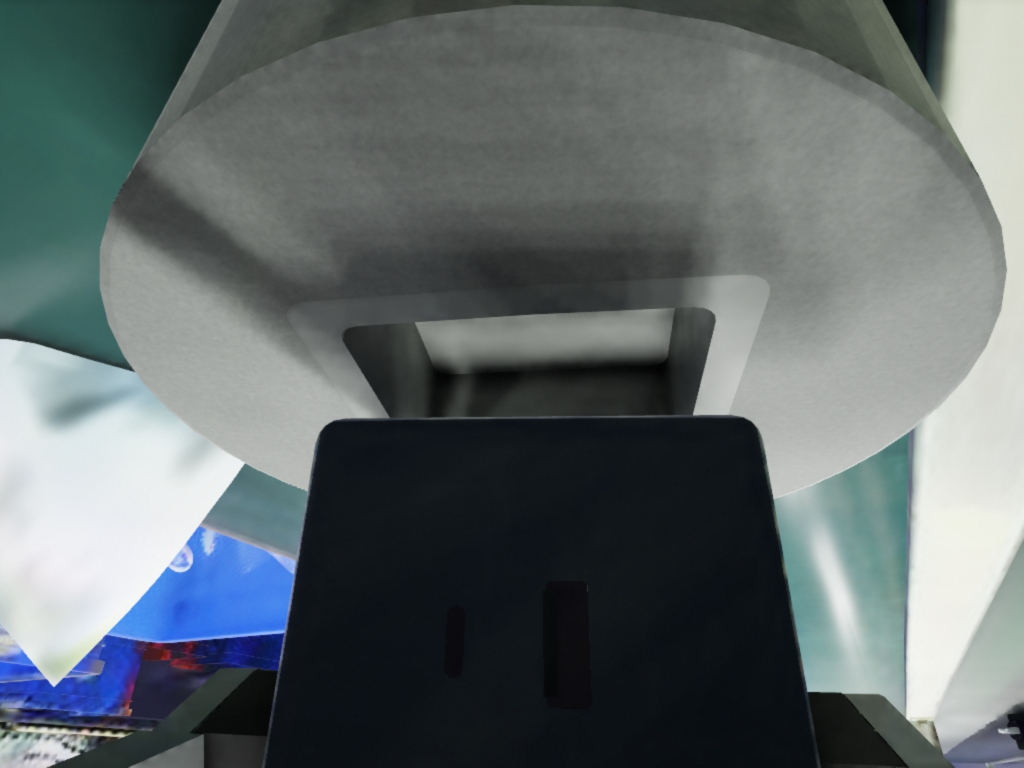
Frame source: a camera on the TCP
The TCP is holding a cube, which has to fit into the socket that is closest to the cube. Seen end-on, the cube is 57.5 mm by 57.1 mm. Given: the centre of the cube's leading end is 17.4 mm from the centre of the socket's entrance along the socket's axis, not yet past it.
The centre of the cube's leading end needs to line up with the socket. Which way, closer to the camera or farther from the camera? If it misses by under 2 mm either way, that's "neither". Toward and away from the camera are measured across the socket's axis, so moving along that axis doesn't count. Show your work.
Leading end at (538, 473), socket at (537, 411)
Gap along the axis ≈ 17.4 mm
Pushed straight in, it lands at (539, 385)
Its miss has a component of 25.9 px closer to the camera
Scale that way ≈ 2.68 px/mm
Offset = 25.9 / 2.68 = 9.7 mm
Answer: Farther
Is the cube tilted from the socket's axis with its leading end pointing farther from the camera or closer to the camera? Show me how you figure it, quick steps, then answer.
If it were straight, the cube would be seen about 66° from end-on
It's seen about 72° from end-on
Its tail end leans 72 - 66 = 6° farther from the camera, so its leading end points closer to the camera
Answer: Closer
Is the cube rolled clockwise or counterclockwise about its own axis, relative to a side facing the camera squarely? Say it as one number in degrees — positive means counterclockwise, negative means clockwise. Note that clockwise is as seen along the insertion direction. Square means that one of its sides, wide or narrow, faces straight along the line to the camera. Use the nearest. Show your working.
Across its leading end, its midline runs from (378, 474) to (703, 472)
Square to the camera, that would run from (377, 473) to (702, 473)
So it's rolled about 1° counterclockwise
Answer: 1
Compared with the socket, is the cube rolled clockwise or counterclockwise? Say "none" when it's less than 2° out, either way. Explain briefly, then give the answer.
Across its leading end, its midline runs from (378, 474) to (703, 472)
Matched to the socket, that would run from (381, 477) to (705, 468)
So it's rolled about 4° clockwise
Answer: Clockwise
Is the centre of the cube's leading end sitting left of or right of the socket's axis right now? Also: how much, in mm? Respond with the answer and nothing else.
0.3 mm right
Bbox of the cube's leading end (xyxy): [325, 405, 751, 514]
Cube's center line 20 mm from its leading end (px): (538, 598)
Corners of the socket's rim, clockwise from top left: (333, 326), (720, 304), (679, 470), (425, 476)
